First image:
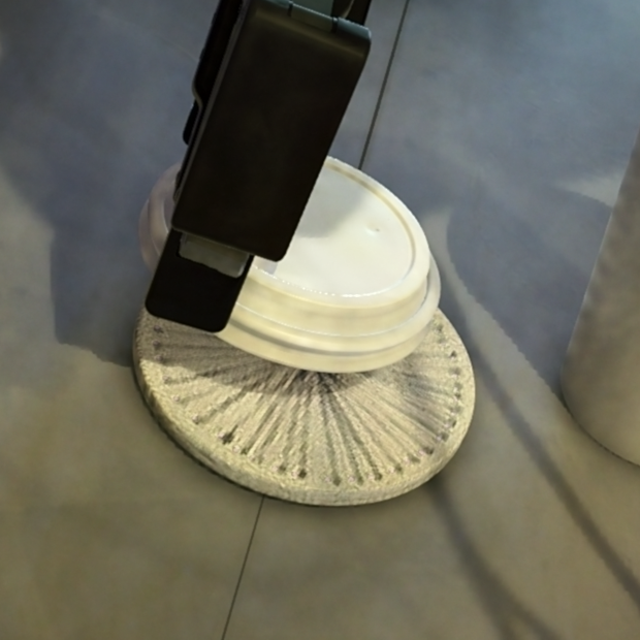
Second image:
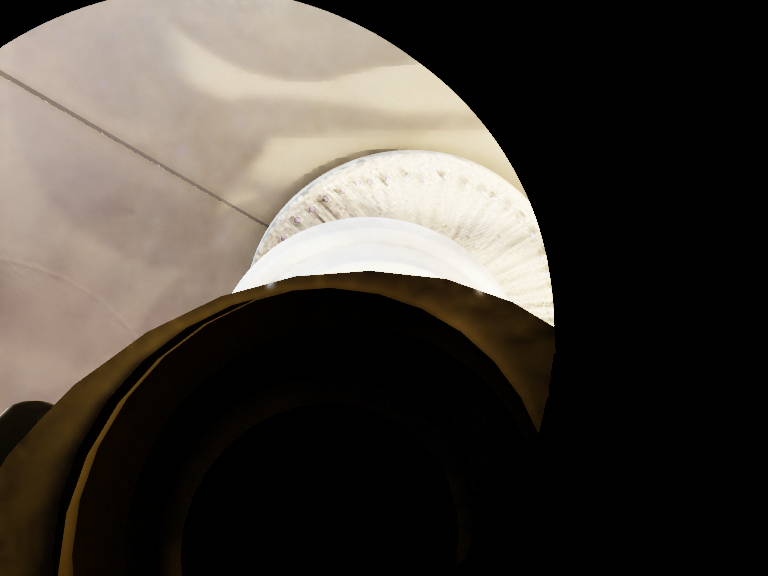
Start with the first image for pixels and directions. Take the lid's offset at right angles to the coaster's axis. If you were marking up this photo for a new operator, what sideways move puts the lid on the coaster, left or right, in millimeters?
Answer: Right, 13.6 mm

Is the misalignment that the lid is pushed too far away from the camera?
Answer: Yes

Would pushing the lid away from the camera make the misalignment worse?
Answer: Yes

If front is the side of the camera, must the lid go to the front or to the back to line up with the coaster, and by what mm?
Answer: To the front, 8.3 mm.

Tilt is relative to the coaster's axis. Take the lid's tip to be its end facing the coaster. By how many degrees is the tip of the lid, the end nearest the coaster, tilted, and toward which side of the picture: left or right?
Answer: 4° to the left

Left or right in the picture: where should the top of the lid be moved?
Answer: Left

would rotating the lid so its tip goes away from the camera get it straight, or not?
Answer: yes
